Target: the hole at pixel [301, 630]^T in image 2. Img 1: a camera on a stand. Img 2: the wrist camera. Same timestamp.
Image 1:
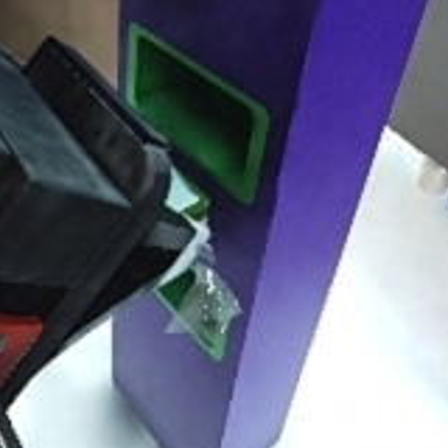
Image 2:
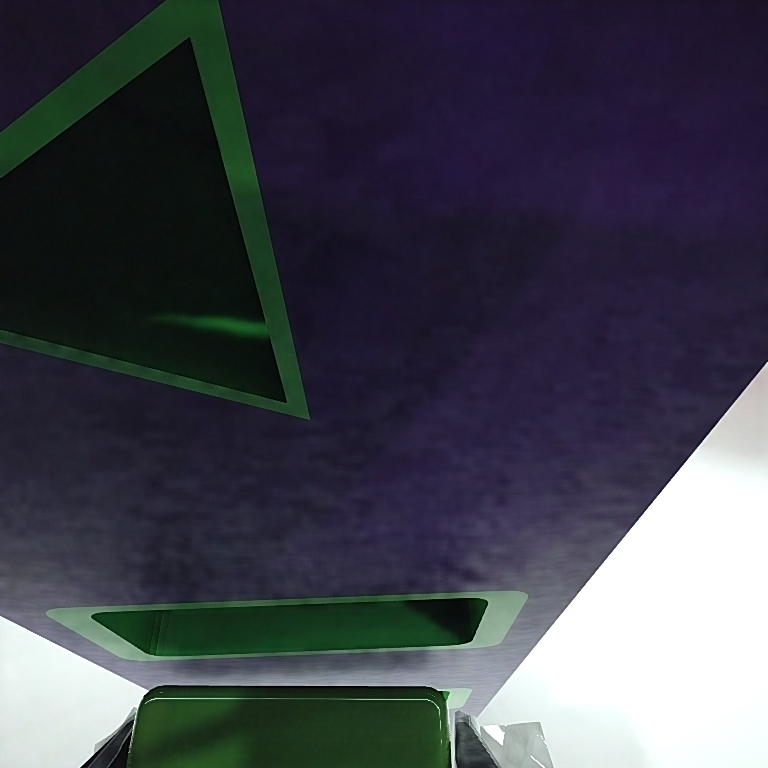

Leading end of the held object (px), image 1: [162, 178]
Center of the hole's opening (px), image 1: [186, 108]
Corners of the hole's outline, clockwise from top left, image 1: [137, 32], [255, 111], [240, 193], [134, 106]
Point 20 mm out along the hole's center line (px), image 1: [120, 132]
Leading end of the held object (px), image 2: [300, 693]
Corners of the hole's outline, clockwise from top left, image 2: [83, 612], [491, 597], [470, 644], [152, 657]
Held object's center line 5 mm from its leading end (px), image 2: [297, 730]
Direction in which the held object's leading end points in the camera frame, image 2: [0.00, -0.83, 0.55]
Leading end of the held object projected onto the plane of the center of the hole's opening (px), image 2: [301, 667]
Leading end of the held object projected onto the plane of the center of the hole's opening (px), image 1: [173, 173]
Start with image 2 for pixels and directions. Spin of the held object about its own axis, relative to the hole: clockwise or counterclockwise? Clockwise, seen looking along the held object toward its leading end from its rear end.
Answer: Clockwise
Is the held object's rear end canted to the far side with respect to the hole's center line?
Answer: Yes
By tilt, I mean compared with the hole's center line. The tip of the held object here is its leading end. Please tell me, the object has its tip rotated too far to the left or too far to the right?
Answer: Too far to the right.
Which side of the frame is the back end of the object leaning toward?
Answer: Left
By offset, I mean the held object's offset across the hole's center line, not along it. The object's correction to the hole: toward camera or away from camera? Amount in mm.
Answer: Toward camera, 23.7 mm.
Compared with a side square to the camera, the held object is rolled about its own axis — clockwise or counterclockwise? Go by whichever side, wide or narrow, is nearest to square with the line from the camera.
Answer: Counterclockwise
